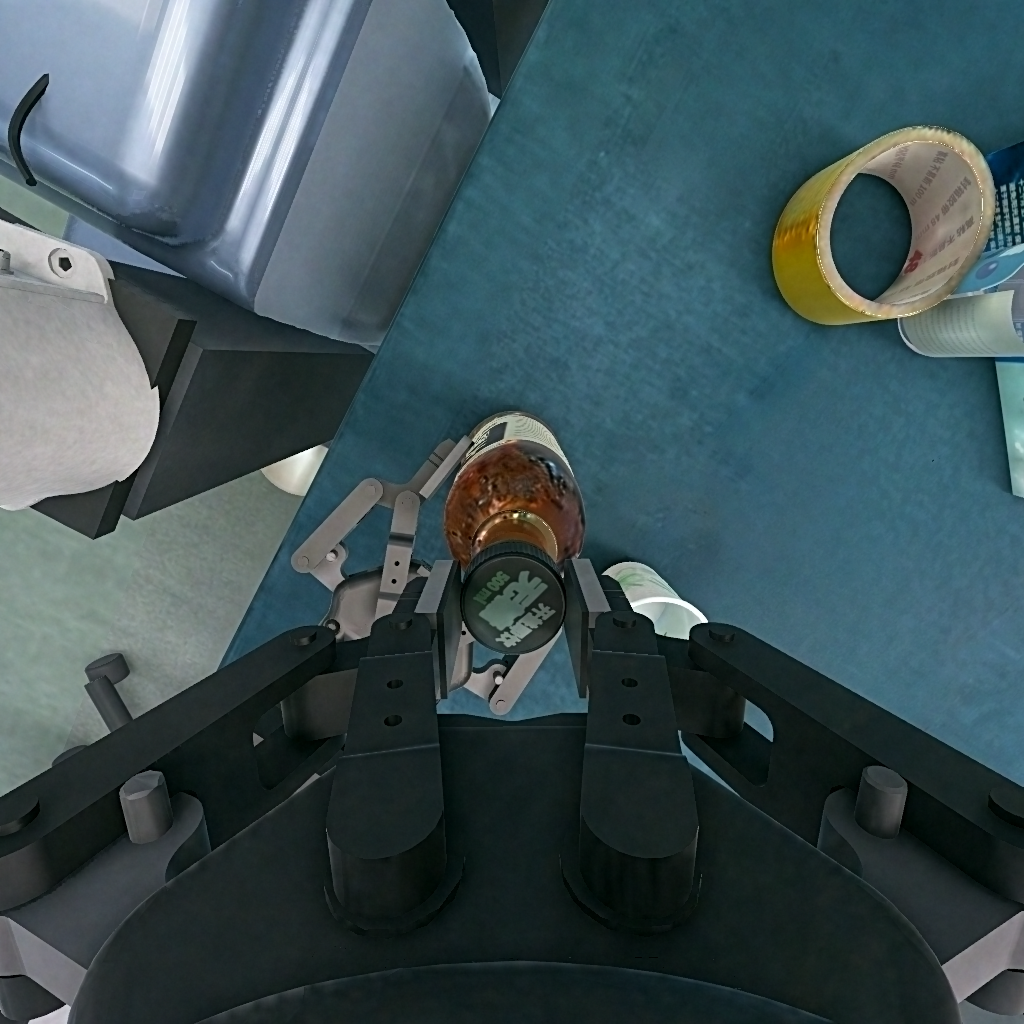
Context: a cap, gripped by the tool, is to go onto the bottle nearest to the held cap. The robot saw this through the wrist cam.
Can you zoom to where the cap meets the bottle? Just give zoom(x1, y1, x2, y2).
zoom(440, 490, 630, 680)
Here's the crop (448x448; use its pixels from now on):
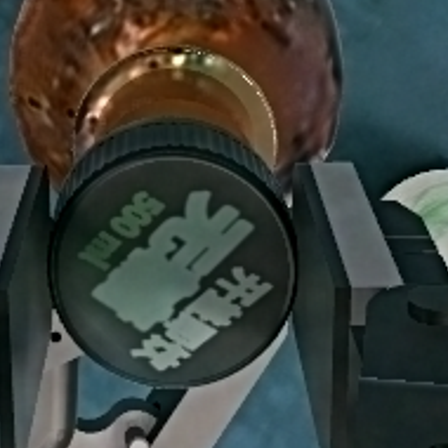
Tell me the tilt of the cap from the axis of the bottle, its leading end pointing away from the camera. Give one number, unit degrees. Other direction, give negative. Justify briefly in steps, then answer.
Leading end at x=170, y=230
10 mm back along its center line: x=170, y=254
If it were straight, that would be at x=168, y=263
The difference has a component of 8.9 px closer to the camera
At about 7.46 px/mm, that's 8.9 / 7.46 = 1.2 mm
Its rear end leans asin(1.2 / 10) = 7° that way, so its leading end points farther from the camera
So: +7
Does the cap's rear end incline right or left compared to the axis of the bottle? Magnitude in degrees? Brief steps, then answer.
Leading end at x=170, y=230
10 mm back along its center line: x=170, y=254
If it were straight, that would be at x=168, y=263
The difference has a component of 1.6 px right
At about 8.13 px/mm, that's 1.6 / 8.13 = 0.2 mm
Its rear end leans asin(0.2 / 10) = 1° that way, so its leading end points left
So: Right, 1°
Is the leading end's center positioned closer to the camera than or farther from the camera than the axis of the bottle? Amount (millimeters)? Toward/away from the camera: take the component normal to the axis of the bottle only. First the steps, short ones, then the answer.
Leading end at x=170, y=230, bottle at x=174, y=179
Gap along the axis ≈ 24.8 mm
Pushed straight on, it lands at x=175, y=163
Its miss has a component of 15.7 px closer to the camera
Scale that way ≈ 6.26 px/mm
Offset = 15.7 / 6.26 = 2.5 mm
So: Closer, 2.5 mm
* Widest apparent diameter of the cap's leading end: 235 px
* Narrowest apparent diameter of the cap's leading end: 226 px
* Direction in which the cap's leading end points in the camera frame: [0.00, -0.16, 0.99]
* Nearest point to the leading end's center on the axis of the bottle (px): x=169, y=248
